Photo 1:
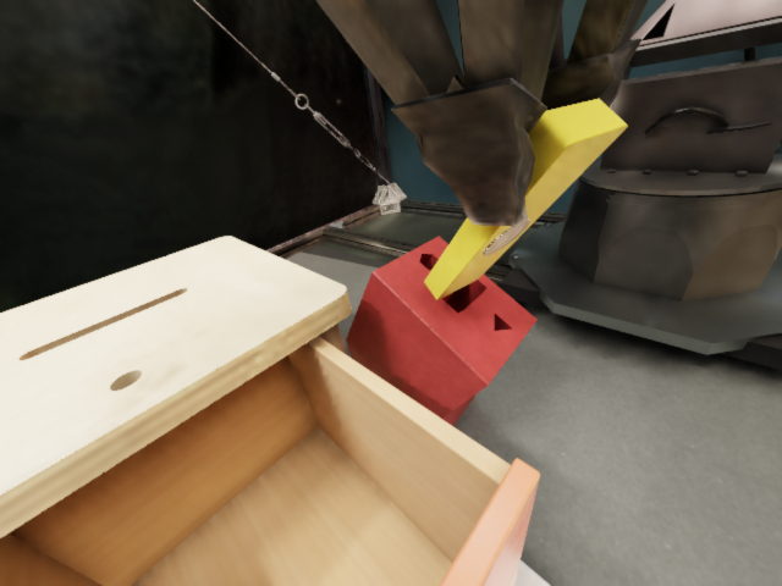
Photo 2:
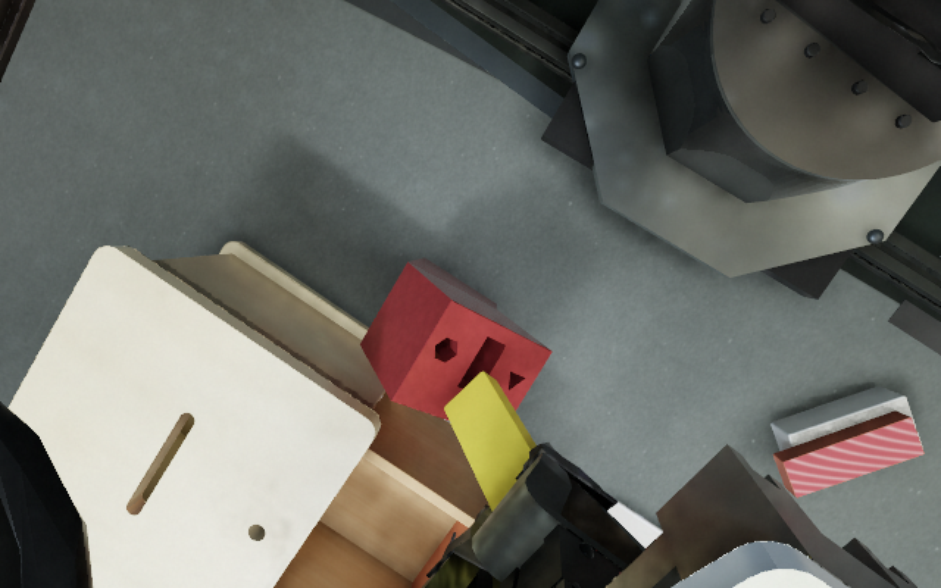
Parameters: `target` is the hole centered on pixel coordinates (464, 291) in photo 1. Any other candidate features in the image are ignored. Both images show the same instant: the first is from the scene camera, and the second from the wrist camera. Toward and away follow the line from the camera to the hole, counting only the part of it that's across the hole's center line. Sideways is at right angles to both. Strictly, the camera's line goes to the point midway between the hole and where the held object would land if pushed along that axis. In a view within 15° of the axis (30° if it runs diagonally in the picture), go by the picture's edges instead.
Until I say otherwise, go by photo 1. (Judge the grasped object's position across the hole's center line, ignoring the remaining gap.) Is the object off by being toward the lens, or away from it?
Toward the lens, 10.3 mm.
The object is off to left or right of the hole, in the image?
Left
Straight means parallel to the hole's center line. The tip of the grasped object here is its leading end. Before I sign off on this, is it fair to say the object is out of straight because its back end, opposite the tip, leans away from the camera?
No
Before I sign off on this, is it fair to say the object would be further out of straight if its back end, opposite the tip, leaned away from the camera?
No
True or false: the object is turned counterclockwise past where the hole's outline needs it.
False
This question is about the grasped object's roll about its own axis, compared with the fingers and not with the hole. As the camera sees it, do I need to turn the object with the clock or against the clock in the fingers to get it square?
against
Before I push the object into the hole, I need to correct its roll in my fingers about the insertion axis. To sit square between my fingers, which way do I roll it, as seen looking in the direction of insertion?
Counterclockwise
